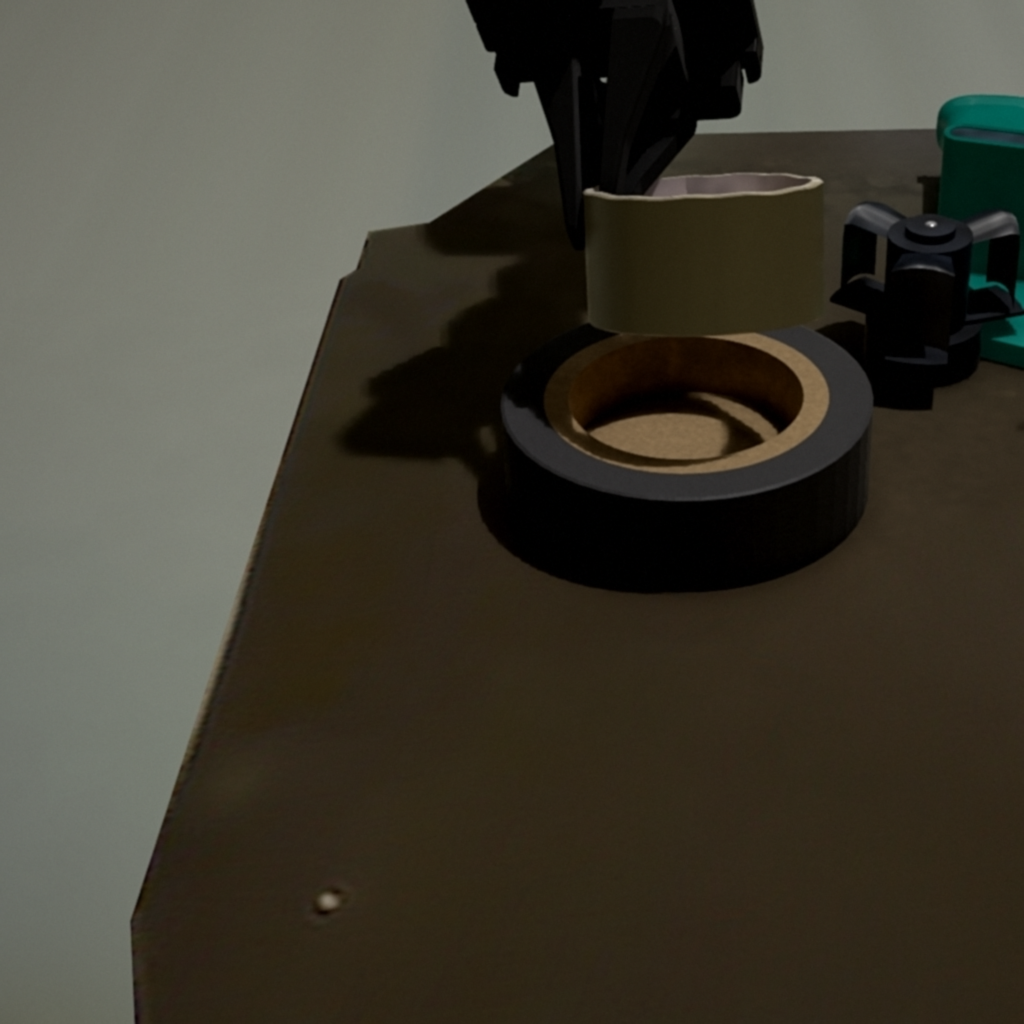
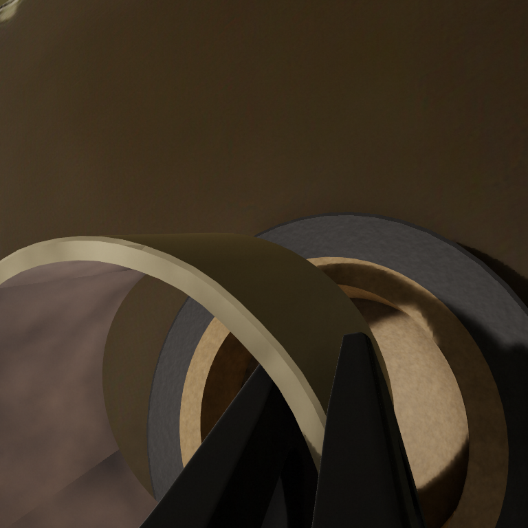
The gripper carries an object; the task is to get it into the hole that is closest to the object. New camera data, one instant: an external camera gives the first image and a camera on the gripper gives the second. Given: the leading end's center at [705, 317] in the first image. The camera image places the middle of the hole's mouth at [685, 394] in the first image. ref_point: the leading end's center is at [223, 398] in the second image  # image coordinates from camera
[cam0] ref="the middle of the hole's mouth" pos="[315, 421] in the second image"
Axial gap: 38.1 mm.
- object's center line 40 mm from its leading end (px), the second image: [121, 479]

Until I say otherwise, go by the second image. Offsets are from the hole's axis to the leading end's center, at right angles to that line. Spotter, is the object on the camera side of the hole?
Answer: No

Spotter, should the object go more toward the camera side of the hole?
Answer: Yes

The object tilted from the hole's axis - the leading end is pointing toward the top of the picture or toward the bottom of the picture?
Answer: up

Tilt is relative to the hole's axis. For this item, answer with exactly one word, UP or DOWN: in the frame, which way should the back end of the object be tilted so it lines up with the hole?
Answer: UP
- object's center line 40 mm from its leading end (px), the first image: [703, 204]
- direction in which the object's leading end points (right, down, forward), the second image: [0.36, -0.08, 0.93]
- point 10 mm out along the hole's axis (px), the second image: [302, 422]
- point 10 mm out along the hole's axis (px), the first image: [685, 371]

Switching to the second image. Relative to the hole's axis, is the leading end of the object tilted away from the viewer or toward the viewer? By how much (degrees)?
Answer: away, 4°

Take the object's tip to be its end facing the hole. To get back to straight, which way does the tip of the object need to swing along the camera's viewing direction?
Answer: Toward the camera
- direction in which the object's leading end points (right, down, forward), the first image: [0.05, 0.97, 0.25]
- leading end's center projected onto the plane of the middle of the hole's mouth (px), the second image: [287, 397]
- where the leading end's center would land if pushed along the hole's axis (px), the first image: [706, 407]

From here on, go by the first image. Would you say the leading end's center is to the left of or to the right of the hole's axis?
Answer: right

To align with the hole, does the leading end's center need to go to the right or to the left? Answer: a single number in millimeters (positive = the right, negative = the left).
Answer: -8
